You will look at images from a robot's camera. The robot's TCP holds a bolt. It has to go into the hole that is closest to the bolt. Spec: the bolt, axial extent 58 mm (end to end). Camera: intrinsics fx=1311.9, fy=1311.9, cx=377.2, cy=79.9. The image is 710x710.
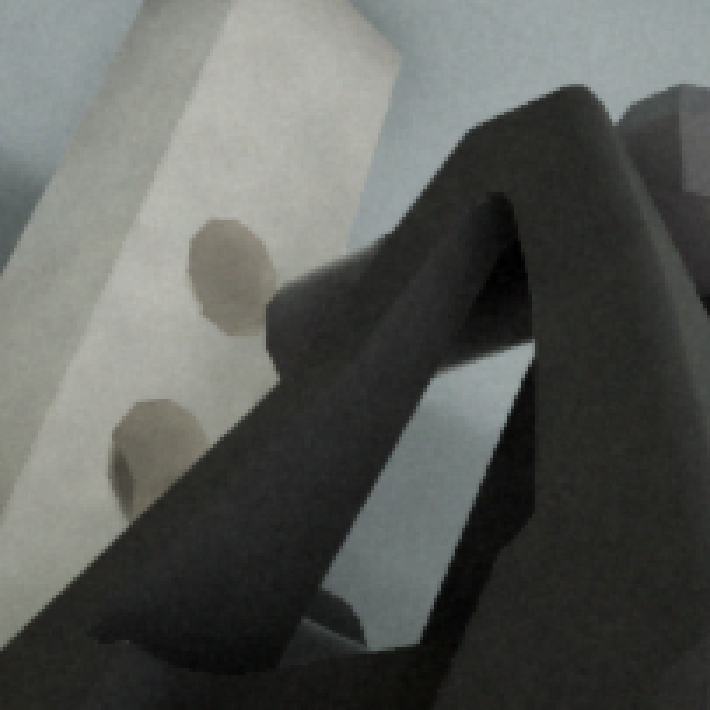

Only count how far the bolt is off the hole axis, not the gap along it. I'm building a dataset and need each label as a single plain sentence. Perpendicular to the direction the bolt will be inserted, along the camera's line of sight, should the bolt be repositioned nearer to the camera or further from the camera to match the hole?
It should be repositioned further from the camera.
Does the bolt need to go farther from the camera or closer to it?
Farther from the camera, by 1.4 mm.
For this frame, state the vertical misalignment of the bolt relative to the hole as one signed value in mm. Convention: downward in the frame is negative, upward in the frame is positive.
+8.5 mm
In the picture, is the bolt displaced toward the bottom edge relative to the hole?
No
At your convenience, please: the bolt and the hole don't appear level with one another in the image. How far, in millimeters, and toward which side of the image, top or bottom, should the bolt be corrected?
Toward the bottom, 8.5 mm
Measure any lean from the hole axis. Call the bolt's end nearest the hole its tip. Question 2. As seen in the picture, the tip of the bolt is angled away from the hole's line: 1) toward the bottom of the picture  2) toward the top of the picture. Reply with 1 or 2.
1
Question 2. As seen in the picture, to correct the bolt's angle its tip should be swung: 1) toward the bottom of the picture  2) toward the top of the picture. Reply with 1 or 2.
2
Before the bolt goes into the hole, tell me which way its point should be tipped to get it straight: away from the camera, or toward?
Away
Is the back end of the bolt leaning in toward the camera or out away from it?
away
